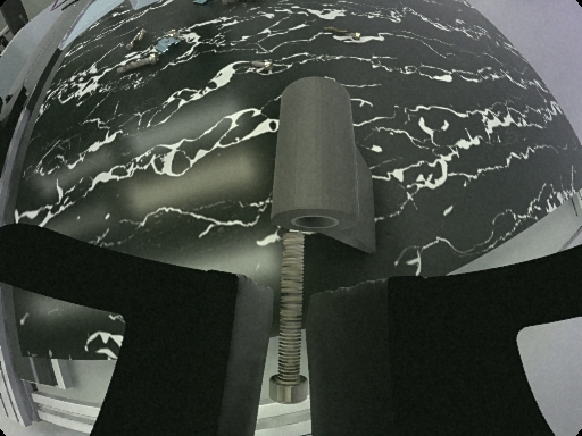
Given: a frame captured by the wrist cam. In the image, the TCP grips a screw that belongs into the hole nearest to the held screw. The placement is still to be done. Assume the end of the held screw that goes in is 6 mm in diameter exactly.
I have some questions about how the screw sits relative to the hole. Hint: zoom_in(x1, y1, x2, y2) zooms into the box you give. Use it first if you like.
zoom_in(190, 180, 390, 380)
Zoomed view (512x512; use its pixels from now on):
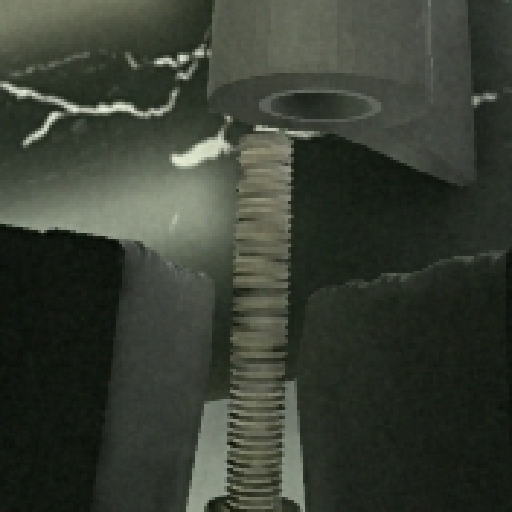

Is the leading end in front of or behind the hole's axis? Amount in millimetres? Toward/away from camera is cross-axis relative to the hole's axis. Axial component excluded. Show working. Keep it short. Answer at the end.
Leading end at (265, 135), hole at (320, 107)
Gap along the axis ≈ 4.1 mm
Pushed straight in, it lands at (267, 99)
Its miss has a component of 5.9 px toward the viewer
Scale that way ≈ 2.44 px/mm
Offset = 5.9 / 2.44 = 2.4 mm
Answer: 2.4 mm in front

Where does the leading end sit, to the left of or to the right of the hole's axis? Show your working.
Leading end at (265, 135), hole at (320, 107)
Gap along the axis ≈ 4.1 mm
Pushed straight in, it lands at (267, 99)
Its miss has a component of 53.3 px to the left
Scale that way ≈ 8.98 px/mm
Offset = 53.3 / 8.98 = 5.9 mm
Answer: left

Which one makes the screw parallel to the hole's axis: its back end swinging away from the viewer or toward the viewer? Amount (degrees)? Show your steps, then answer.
Leading end at (265, 135)
30 mm back along its center line: (256, 417)
If it were straight, that would be at (251, 415)
The difference has a component of 1.9 px toward the viewer
At about 2.09 px/mm, that's 1.9 / 2.09 = 0.9 mm
Its back end leans asin(0.9 / 30) = 2° that way, so its leading end points away from the viewer
Answer: 2° away

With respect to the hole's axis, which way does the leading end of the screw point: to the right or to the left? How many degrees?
1° left
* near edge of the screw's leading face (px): (264, 128)
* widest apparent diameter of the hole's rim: 105 px
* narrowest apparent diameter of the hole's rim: 28 px
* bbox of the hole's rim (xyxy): [267, 92, 372, 120]
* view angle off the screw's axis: 76°
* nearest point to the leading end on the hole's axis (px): (319, 142)
